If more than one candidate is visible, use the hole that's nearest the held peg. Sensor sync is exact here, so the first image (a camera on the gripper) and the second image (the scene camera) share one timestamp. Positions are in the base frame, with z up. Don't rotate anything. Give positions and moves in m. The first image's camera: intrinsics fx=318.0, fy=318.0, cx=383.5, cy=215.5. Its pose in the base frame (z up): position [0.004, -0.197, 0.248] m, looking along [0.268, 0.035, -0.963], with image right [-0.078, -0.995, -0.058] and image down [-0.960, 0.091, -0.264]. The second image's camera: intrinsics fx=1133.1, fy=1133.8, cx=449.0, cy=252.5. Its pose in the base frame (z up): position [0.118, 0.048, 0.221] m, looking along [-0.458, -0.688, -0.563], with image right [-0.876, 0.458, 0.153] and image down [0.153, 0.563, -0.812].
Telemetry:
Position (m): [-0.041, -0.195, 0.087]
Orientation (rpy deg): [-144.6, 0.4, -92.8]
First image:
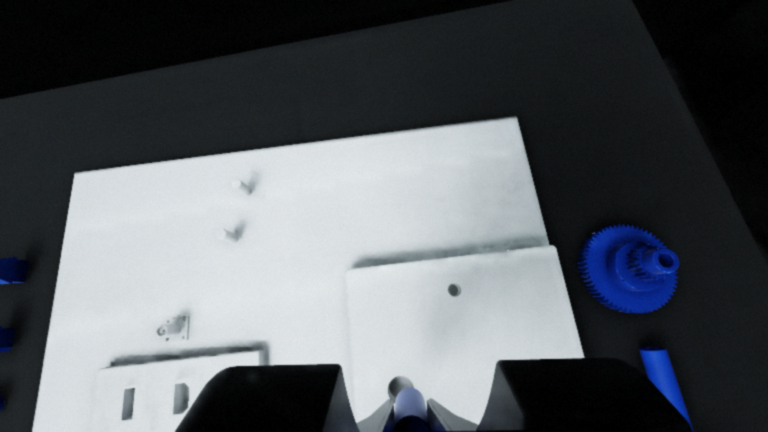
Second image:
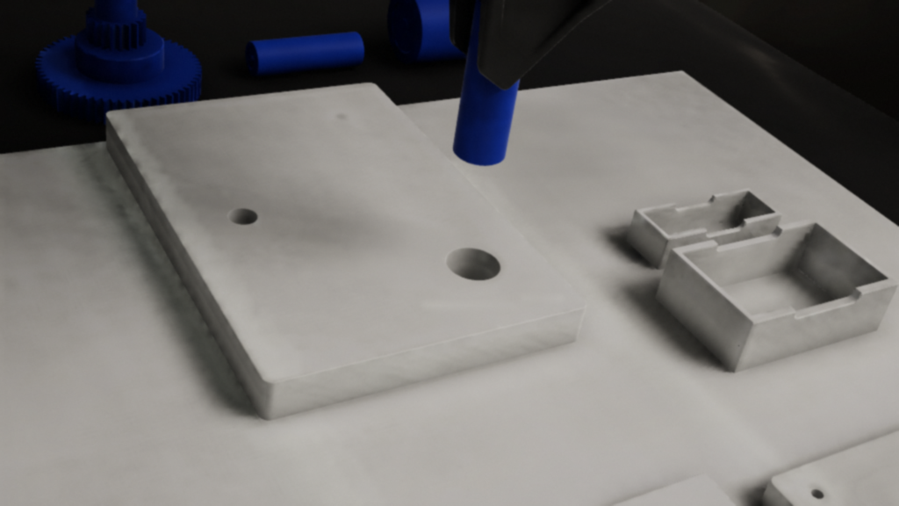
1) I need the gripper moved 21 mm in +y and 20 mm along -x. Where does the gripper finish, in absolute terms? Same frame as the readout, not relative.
[-0.061, -0.174, 0.087]
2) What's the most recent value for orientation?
[-144.6, 0.4, -92.8]
